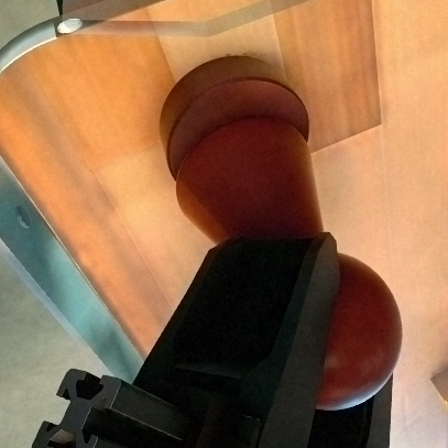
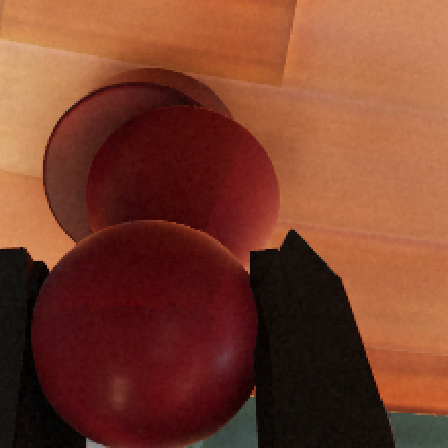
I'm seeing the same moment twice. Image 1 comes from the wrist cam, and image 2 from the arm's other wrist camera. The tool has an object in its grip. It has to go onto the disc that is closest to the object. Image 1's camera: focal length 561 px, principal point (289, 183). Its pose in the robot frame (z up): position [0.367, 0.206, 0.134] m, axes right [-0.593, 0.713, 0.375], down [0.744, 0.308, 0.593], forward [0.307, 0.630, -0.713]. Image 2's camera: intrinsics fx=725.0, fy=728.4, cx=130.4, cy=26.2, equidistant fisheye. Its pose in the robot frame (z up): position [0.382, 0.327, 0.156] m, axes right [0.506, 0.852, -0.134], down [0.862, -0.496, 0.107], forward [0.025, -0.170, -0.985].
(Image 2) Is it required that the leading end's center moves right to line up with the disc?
No
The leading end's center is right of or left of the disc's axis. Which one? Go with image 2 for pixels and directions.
Right
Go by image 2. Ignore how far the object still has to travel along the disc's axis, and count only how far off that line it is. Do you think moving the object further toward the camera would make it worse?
No
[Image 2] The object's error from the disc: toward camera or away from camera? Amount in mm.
Away from camera, 0.8 mm.
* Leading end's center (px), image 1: (244, 176)
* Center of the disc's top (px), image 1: (242, 146)
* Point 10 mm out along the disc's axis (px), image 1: (254, 168)
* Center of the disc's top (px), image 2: (137, 180)
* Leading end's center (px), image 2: (182, 198)
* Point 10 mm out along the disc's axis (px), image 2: (130, 197)
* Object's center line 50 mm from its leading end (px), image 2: (153, 320)
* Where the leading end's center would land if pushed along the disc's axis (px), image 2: (182, 197)
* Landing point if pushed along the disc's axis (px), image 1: (244, 175)
